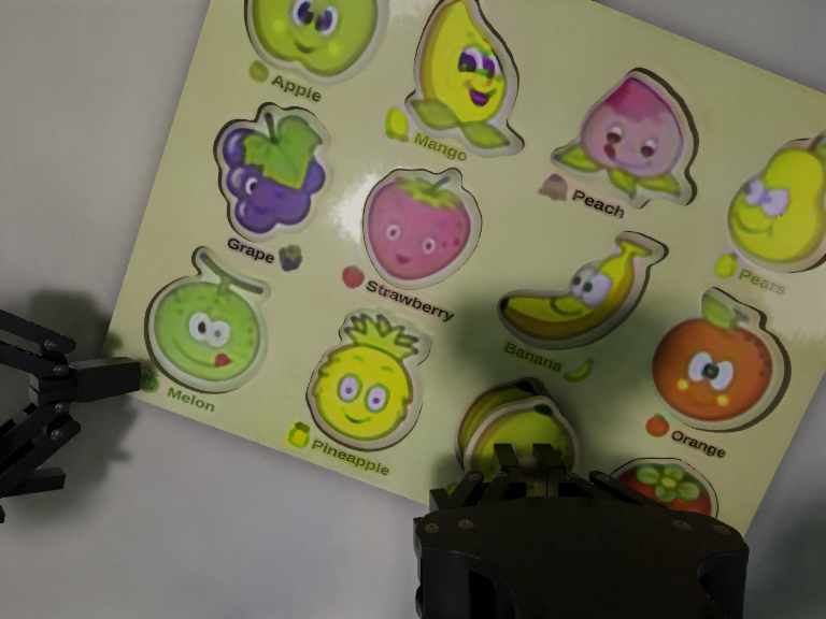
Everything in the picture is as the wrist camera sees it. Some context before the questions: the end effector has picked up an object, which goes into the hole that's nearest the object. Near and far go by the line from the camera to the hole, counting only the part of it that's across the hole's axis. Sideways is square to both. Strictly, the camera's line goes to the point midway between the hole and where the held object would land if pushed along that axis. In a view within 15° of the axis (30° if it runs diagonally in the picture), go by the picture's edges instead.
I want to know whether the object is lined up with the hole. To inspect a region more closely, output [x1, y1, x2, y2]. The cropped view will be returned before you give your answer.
[340, 359, 600, 619]
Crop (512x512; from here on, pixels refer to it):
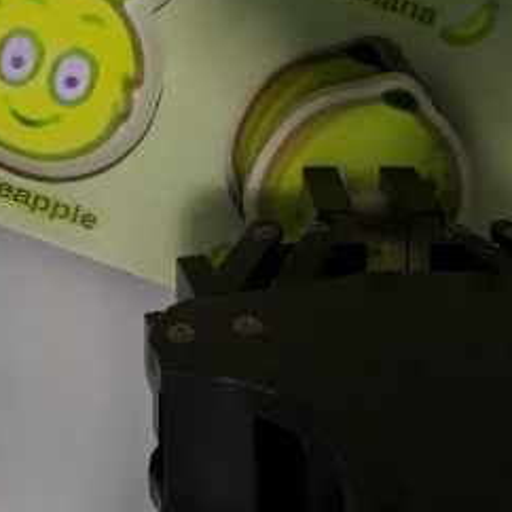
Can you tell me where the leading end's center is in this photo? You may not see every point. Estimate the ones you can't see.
(354,190)
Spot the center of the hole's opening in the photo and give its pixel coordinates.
(338,159)
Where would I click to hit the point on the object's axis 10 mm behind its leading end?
(364,214)
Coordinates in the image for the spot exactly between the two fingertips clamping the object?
(357,204)
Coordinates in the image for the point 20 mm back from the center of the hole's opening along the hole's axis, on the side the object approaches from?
(359,198)
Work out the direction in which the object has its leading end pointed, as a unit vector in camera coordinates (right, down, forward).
[0.02, -0.19, 0.98]
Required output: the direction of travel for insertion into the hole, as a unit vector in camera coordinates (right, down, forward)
[0.01, -0.10, 0.99]
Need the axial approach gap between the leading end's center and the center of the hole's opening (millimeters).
4.2
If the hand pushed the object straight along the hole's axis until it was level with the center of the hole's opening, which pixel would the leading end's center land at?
(350,182)
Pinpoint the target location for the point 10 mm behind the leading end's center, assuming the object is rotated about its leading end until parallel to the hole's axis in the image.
(365,211)
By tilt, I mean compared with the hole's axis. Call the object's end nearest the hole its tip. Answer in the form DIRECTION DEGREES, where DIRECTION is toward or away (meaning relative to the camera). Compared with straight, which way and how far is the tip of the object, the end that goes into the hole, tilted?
toward 4
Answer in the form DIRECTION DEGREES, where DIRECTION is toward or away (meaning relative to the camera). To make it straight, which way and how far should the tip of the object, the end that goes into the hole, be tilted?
away 4
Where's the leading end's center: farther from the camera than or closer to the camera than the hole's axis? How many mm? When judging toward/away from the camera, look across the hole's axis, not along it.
6.1 mm farther
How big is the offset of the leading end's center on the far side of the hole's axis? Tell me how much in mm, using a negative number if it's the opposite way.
6.1
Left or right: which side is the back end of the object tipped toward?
Left
